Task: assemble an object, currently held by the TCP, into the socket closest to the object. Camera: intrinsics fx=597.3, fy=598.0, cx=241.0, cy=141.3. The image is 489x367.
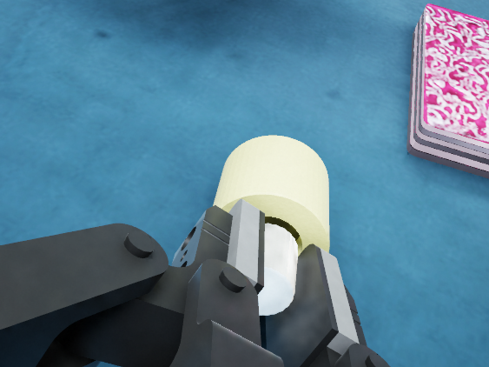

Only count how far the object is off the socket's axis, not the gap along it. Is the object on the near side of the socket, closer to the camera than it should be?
Yes
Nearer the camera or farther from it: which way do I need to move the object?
Farther from it.
